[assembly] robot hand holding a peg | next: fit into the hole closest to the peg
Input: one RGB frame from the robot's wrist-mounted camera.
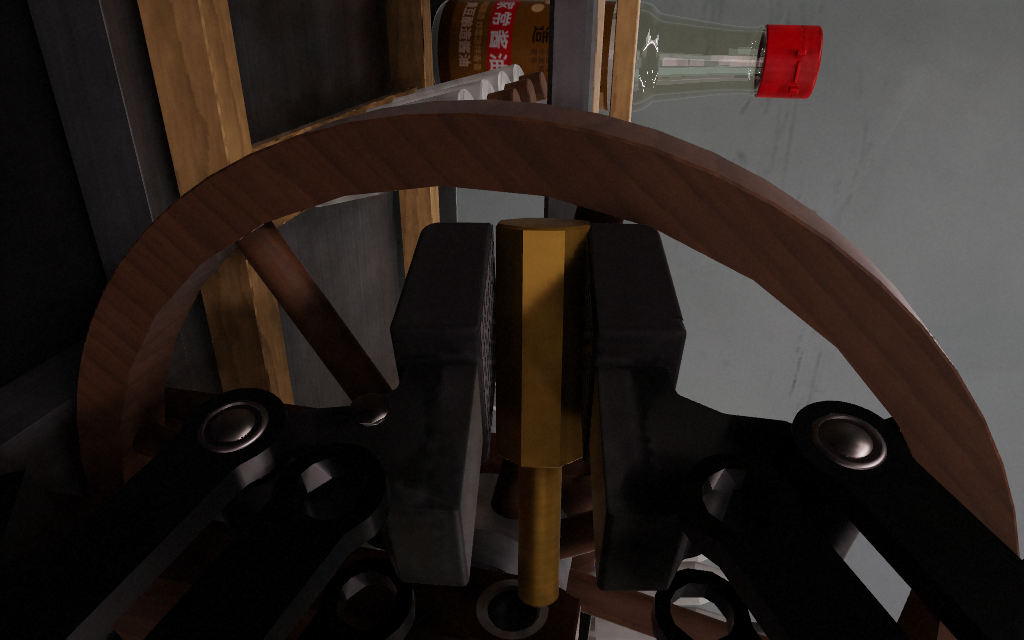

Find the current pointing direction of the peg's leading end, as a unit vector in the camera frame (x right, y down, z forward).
[0.00, 0.97, 0.25]

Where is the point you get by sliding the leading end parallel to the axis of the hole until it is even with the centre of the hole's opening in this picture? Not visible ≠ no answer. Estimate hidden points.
x=538, y=610

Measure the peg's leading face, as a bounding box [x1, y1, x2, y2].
[517, 586, 558, 613]

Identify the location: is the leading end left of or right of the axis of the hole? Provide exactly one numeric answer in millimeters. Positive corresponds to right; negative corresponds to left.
3

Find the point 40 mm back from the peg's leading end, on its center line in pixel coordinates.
x=543, y=278

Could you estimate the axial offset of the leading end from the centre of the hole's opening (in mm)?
2 mm

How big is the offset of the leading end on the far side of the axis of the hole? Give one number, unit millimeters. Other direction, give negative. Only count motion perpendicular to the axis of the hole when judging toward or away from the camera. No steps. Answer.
0

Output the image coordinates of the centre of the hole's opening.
x=512, y=608

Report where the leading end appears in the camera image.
x=538, y=599

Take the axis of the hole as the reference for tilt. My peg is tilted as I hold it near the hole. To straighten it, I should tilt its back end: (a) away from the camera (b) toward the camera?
b

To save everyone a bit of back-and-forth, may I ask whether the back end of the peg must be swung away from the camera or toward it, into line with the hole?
Toward
